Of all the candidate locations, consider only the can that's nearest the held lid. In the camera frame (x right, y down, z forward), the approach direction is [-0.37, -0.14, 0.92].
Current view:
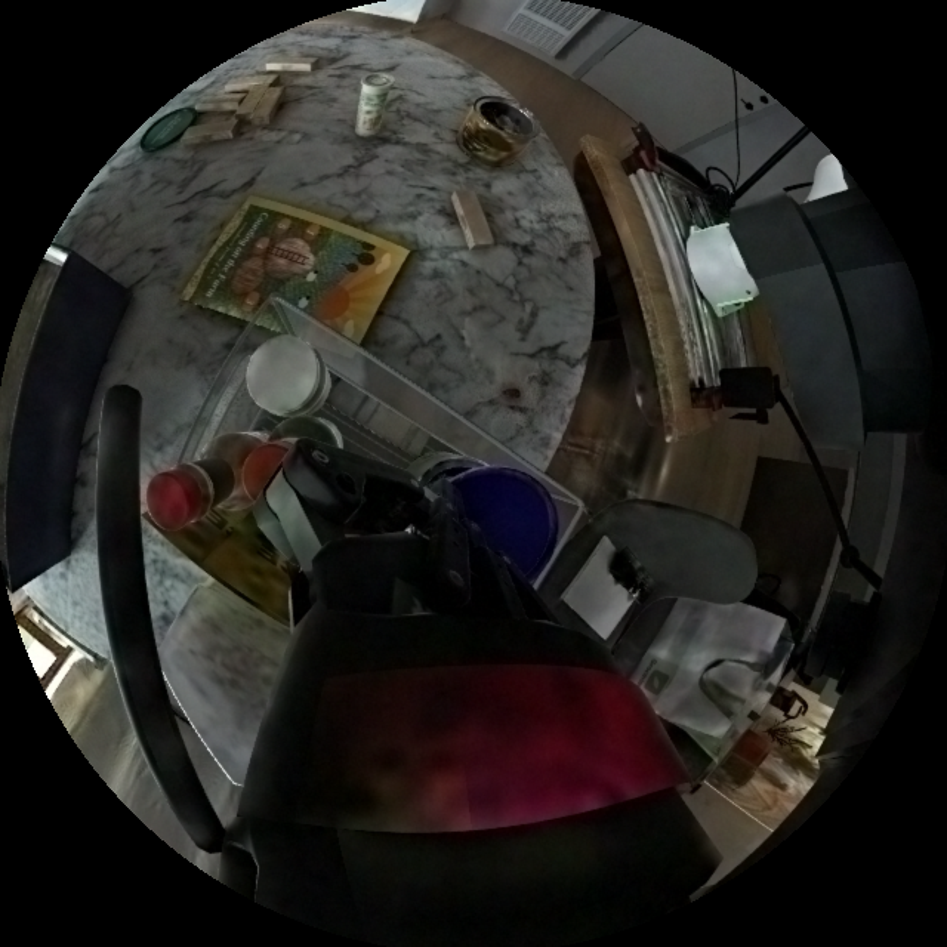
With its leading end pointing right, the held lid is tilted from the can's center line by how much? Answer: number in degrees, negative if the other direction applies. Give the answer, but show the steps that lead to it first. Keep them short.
Leading end at (487, 535)
10 mm back along its center line: (492, 542)
If it were straight, that would be at (494, 540)
The difference has a component of 2.1 px left
At about 1.62 px/mm, that's 2.1 / 1.62 = 1.3 mm
Its rear end leans asin(1.3 / 10) = 7° that way, so its leading end points right
So: 7
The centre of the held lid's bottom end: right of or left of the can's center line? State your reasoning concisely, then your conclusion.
Leading end at (487, 535), can at (460, 510)
Gap along the axis ≈ 69.9 mm
Pushed straight on, it lands at (451, 507)
Its miss has a component of 9.3 px left
Scale that way ≈ 1.21 px/mm
Offset = 9.3 / 1.21 = 7.7 mm
So: Left
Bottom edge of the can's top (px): (461, 560)
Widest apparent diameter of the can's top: 107 px
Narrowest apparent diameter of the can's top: 98 px
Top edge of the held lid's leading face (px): (490, 464)
